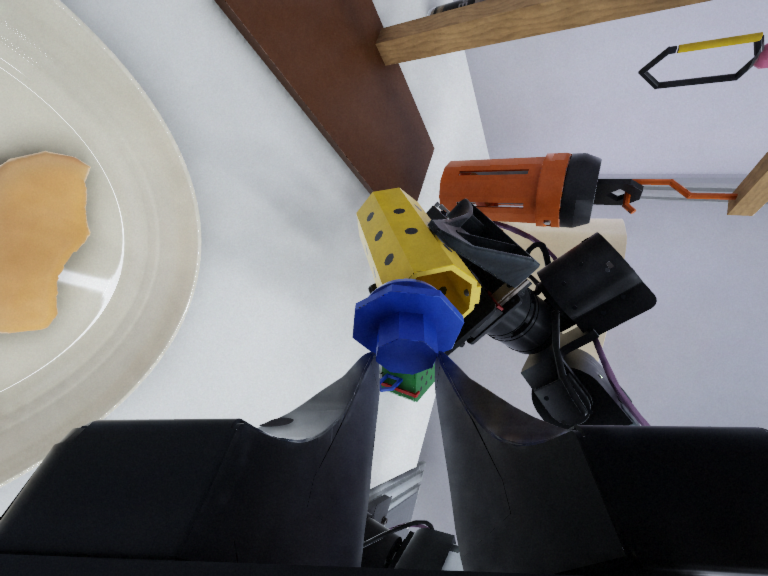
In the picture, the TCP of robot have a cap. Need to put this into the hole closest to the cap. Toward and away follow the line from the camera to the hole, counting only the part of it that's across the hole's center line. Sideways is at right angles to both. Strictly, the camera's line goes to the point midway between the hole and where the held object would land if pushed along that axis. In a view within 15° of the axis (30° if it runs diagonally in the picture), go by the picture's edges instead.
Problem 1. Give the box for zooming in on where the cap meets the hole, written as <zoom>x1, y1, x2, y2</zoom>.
<zoom>280, 170, 530, 420</zoom>
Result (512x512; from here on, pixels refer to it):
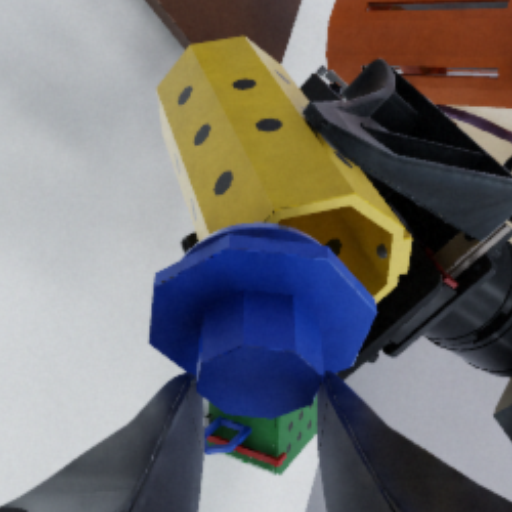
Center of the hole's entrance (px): [313, 277]
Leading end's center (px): [258, 277]
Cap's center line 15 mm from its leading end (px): [258, 329]
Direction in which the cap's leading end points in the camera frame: [0.05, -0.69, 0.72]
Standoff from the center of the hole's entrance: 6.0 mm
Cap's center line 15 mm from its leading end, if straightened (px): [277, 323]
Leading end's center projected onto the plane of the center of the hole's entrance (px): [251, 261]
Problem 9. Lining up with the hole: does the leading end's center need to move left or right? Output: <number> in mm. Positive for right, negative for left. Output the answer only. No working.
12.0
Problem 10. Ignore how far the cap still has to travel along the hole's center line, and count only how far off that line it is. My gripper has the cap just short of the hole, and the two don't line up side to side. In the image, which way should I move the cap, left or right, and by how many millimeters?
Right, 12.0 mm
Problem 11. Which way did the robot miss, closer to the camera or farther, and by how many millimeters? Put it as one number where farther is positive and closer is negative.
-13.9 mm
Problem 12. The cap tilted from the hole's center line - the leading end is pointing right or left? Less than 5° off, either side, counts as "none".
Right
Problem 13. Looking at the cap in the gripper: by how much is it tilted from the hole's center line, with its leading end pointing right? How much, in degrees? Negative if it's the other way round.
16
